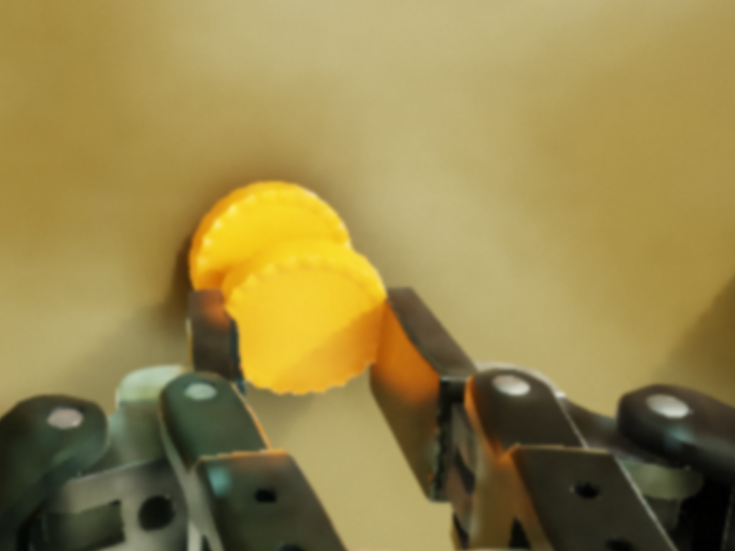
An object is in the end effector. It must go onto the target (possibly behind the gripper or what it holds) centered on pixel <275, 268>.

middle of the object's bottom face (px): (298, 307)
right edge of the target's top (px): (353, 263)
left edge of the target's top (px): (194, 273)
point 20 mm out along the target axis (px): (309, 308)
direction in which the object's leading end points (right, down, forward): [-0.01, -0.51, 0.86]
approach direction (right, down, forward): [-0.17, -0.27, 0.95]
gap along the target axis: 8.6 mm
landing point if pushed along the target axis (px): (284, 290)

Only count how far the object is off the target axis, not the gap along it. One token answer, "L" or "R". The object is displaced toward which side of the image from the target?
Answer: R

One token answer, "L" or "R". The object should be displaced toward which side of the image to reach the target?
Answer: L

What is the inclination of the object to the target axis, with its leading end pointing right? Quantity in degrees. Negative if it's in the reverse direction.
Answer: 8.7

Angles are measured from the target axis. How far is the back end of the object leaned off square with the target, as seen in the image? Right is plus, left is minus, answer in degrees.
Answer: -8.7°

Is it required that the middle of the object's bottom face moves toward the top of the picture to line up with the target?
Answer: yes

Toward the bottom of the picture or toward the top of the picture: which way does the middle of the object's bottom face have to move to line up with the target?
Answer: up

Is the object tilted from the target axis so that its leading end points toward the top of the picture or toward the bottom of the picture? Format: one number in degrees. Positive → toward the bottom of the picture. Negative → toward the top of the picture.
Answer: -14.9

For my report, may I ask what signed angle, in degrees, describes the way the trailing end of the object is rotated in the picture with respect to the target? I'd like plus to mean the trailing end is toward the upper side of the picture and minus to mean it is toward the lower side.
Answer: -14.9°
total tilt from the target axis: 17.4 deg
